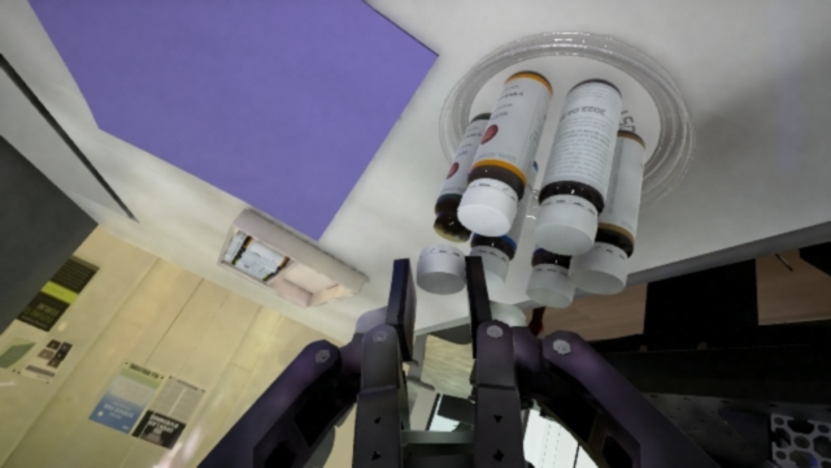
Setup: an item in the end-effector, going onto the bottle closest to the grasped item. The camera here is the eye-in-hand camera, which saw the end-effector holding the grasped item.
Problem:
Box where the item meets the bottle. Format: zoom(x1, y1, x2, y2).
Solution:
zoom(380, 190, 510, 320)
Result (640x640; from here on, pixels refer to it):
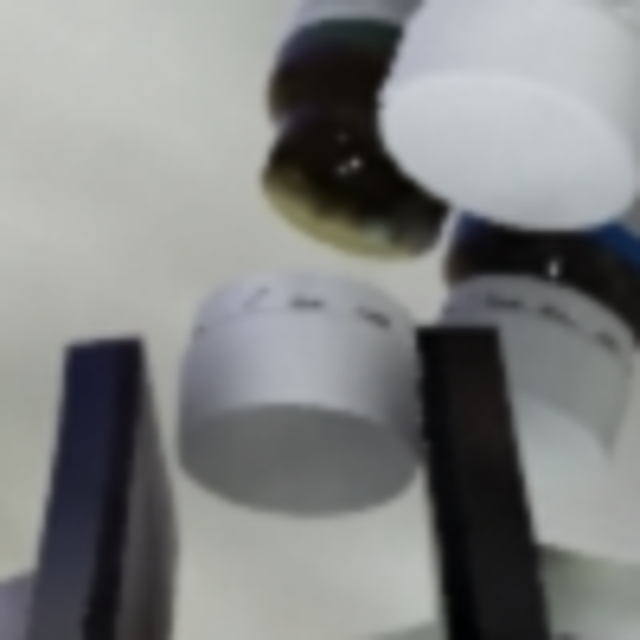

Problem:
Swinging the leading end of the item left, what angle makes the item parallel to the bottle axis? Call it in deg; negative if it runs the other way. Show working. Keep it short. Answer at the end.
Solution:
Leading end at (305, 332)
10 mm back along its center line: (299, 429)
If it were straight, that would be at (268, 428)
The difference has a component of 28.3 px right
At about 11.39 px/mm, that's 28.3 / 11.39 = 2.5 mm
Its tail end leans asin(2.5 / 10) = 14° that way, so its leading end points left
So: -14

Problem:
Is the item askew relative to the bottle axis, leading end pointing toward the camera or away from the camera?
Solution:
away
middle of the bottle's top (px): (350, 207)
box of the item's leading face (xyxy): [192, 270, 419, 389]
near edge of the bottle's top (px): (367, 163)
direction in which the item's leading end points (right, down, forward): [0.10, -0.82, 0.57]
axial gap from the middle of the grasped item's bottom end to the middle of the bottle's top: 15.4 mm
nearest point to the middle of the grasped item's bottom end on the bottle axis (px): (298, 345)
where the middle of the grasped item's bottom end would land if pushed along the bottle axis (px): (358, 193)
